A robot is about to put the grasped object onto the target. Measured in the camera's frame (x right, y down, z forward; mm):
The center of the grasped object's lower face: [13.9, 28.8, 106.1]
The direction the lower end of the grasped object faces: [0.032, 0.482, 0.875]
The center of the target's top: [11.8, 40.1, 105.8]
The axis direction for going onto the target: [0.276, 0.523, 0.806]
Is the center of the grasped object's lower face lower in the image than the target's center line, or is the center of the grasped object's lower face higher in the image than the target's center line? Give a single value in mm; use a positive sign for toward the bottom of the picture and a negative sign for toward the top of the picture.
-9.6
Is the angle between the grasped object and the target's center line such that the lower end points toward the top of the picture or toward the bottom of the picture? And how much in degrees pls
4° up
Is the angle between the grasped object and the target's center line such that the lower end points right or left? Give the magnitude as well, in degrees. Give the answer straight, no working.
14° left
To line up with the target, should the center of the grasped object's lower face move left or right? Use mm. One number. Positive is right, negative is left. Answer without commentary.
-3.7
